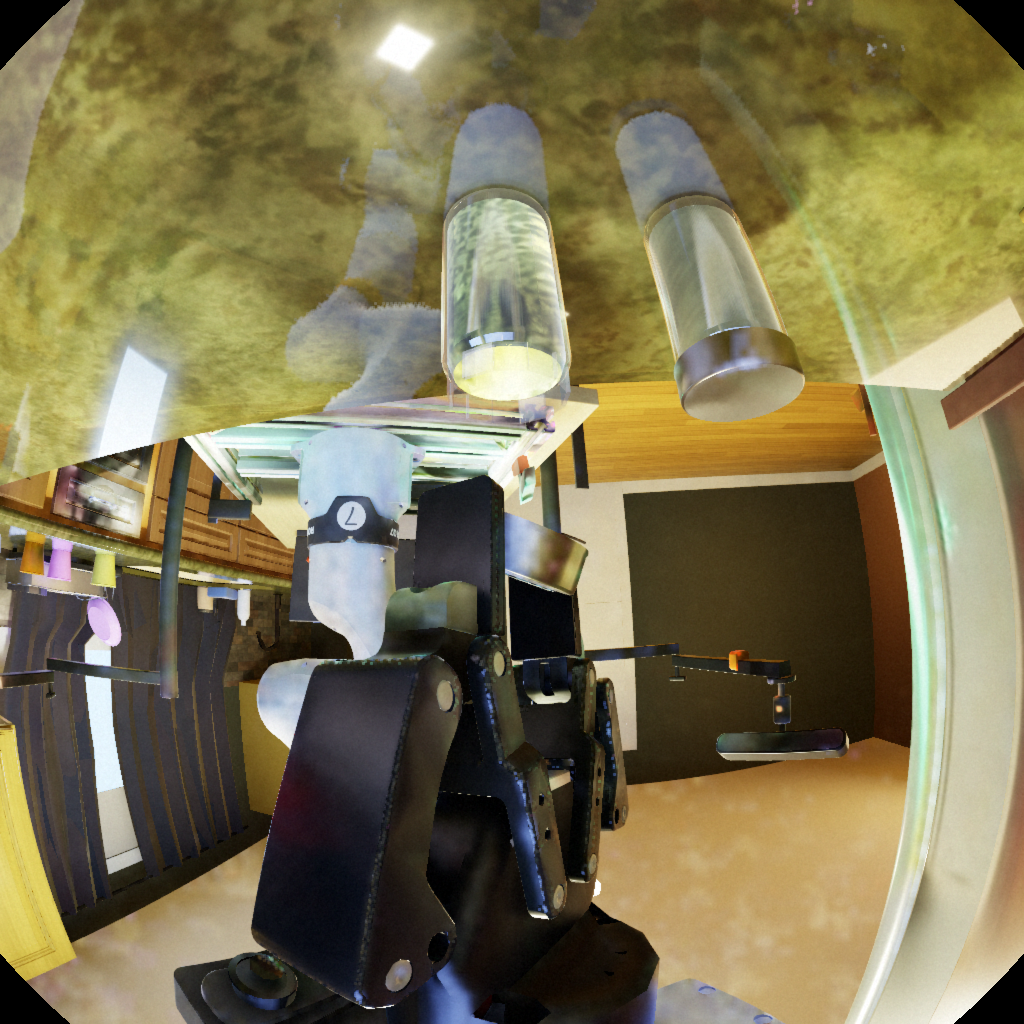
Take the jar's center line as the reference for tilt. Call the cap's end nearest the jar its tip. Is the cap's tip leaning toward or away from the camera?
It's leaning toward the camera.
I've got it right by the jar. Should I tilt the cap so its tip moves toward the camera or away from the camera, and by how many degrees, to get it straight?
Tip away from the camera, 4°
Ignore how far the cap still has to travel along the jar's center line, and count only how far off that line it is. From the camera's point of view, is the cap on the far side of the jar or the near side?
The near side
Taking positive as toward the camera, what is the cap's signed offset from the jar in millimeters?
+2 mm
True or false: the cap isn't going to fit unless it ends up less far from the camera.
False
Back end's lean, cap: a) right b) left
b
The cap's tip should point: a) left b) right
a
